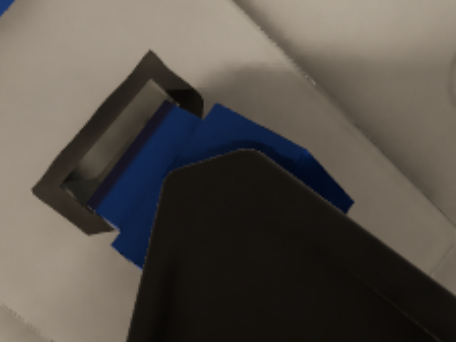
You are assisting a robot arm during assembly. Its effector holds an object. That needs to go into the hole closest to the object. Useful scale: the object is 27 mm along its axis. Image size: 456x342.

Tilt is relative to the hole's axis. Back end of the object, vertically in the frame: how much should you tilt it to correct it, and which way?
3.7°, up
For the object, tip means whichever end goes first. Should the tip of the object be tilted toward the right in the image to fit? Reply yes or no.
yes
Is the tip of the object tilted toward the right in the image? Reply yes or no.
no
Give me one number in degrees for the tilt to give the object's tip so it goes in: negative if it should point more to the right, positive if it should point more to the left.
-11.6°
